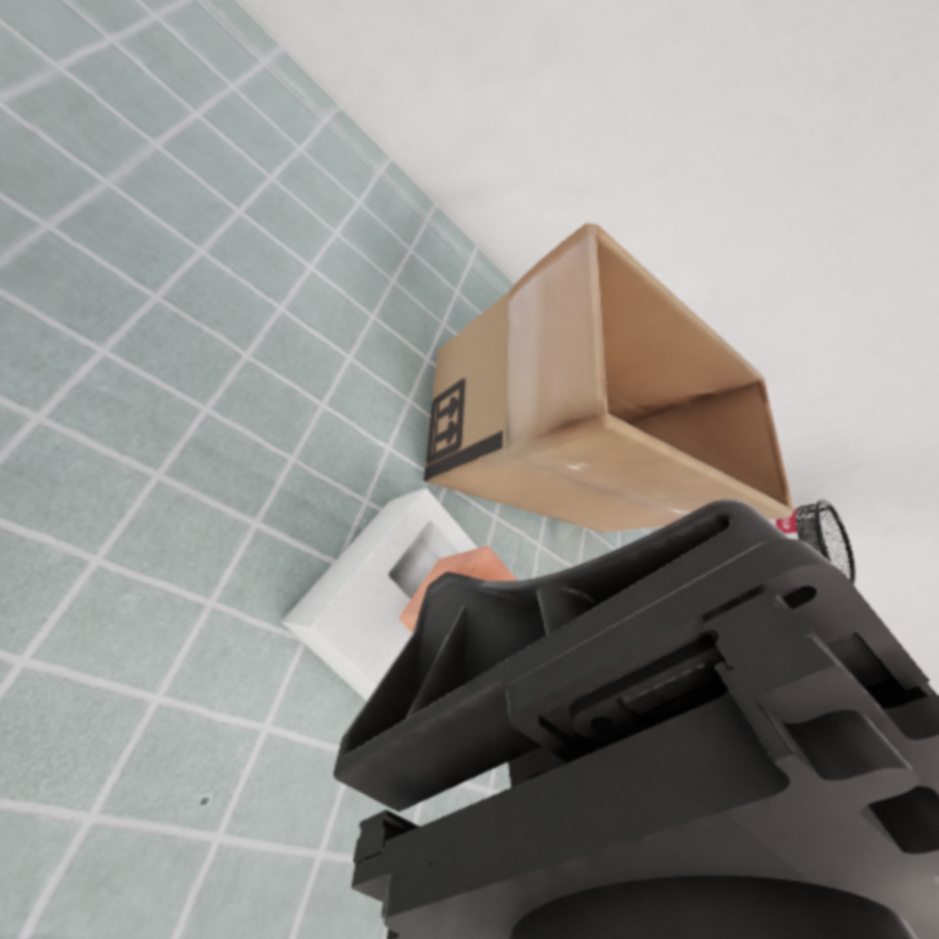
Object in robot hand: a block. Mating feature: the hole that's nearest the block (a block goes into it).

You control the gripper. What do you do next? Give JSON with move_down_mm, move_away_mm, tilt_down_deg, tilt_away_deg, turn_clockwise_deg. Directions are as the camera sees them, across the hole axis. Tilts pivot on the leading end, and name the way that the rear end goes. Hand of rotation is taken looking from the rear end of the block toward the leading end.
{"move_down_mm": -18.9, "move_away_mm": 3.6, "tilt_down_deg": 4, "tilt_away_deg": -1, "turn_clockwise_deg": -1}

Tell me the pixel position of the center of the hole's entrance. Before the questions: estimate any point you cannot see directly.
(433, 572)

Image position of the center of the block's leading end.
(444, 613)

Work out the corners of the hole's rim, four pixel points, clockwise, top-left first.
(430, 519), (474, 569), (437, 628), (387, 574)

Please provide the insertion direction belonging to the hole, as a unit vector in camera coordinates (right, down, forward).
[-0.56, 0.24, 0.80]

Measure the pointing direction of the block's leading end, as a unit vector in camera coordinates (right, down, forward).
[-0.57, 0.31, 0.76]

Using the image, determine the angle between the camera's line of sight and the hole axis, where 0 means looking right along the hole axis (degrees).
35 degrees

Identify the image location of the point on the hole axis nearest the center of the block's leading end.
(450, 570)

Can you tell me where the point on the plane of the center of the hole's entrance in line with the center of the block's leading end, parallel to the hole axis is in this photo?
(428, 612)
